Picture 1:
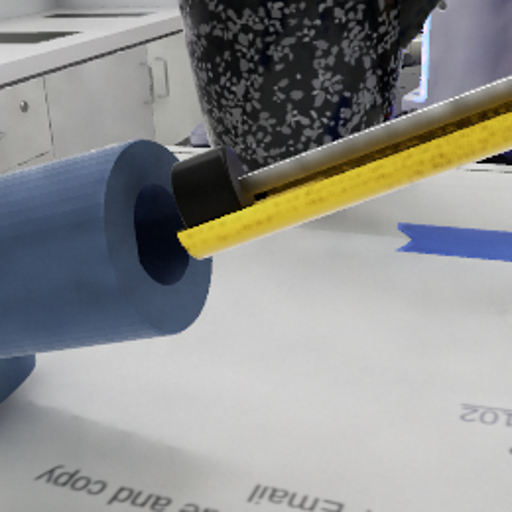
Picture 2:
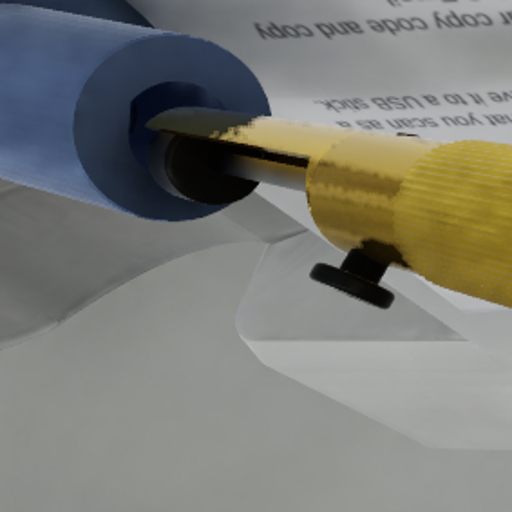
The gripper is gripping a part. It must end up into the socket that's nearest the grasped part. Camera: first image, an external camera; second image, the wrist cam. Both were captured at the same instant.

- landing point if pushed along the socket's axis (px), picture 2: (175, 146)
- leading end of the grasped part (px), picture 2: (197, 152)
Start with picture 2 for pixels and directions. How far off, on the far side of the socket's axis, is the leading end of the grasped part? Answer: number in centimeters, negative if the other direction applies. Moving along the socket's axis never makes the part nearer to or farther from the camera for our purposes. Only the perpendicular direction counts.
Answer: -0.03
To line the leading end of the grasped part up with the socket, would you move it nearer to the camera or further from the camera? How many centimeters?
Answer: further, 0.03 cm
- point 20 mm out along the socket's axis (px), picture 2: (255, 147)
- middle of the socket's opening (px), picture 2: (181, 130)
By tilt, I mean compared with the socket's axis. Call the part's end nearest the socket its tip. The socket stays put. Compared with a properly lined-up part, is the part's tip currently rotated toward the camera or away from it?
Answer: The tip is rotated 16° away from the camera.
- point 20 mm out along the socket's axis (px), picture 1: (262, 215)
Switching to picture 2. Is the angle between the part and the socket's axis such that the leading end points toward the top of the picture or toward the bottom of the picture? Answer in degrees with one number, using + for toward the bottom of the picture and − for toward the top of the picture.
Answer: 1
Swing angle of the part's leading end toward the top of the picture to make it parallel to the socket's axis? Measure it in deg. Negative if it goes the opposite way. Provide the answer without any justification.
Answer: 1
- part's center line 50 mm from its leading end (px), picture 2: (318, 177)
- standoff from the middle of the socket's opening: 0.62 cm
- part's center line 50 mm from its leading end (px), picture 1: (461, 111)
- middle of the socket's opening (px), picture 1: (163, 235)
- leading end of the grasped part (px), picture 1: (184, 214)
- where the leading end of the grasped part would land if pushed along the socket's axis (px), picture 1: (155, 220)
